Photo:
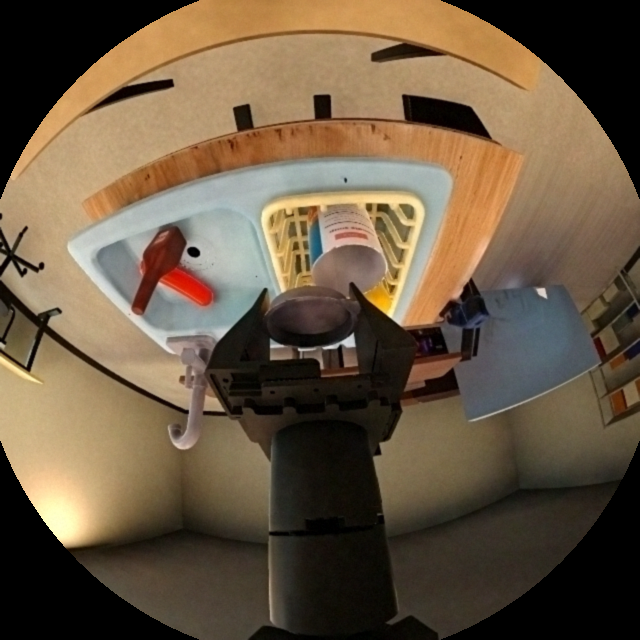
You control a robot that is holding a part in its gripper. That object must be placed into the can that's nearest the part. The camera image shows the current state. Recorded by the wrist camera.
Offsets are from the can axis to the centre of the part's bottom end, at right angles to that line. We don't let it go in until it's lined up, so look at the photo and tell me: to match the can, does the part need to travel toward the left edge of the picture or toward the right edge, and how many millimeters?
Toward the right edge, 33 mm
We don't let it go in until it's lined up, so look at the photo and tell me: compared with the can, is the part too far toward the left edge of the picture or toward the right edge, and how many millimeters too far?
Toward the left edge, 33 mm
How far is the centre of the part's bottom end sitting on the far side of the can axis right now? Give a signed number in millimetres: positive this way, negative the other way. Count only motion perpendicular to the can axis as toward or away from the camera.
1
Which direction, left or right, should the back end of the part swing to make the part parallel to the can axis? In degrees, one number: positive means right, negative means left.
0.0
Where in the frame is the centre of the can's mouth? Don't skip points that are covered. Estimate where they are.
[349, 273]
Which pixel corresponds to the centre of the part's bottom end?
[309, 313]
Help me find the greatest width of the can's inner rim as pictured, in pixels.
75 px
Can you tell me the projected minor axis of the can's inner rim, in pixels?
51 px
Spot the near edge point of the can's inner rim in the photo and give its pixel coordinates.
[348, 244]
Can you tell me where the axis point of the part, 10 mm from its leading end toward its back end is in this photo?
[310, 325]
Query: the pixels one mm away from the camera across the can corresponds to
0.9
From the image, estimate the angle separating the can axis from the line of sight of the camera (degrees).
46.8°
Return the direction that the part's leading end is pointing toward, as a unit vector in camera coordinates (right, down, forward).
[-0.06, -0.83, 0.55]
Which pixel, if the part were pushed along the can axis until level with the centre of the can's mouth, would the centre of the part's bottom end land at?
[308, 279]
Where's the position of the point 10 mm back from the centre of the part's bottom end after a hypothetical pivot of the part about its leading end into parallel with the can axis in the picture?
[310, 325]
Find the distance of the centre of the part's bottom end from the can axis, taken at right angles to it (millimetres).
33 mm
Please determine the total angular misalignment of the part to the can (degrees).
0.3°
